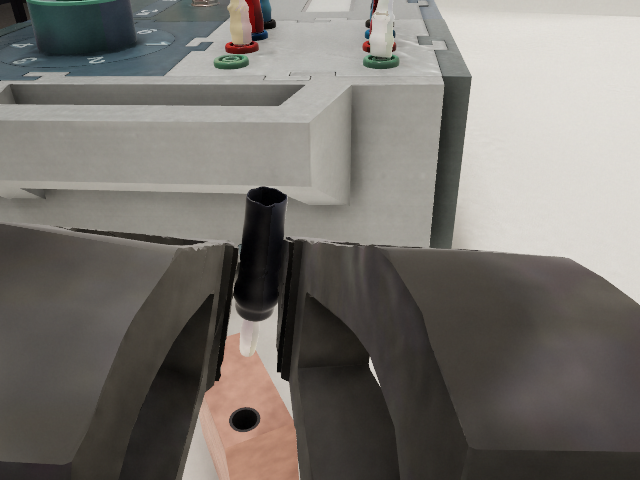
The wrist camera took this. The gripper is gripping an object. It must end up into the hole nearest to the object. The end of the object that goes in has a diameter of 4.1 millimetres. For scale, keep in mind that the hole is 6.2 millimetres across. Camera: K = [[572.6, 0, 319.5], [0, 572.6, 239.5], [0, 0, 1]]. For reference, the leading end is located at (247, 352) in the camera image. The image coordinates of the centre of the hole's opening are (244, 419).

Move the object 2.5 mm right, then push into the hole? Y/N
No. That move goes the wrong way. Tilt the object's tail end 8 deg left and 10 deg farther from the camera, pivoting on its leading end. Move the object 2.5 mm left. Then push it straight in.
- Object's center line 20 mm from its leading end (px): (253, 289)
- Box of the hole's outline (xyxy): [231, 409, 257, 429]
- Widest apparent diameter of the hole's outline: 26 px
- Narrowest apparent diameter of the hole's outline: 20 px
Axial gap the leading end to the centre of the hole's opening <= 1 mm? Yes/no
No
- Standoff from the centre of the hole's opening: 21.3 mm
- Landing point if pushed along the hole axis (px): (255, 418)
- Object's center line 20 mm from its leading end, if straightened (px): (238, 279)
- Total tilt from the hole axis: 13 deg
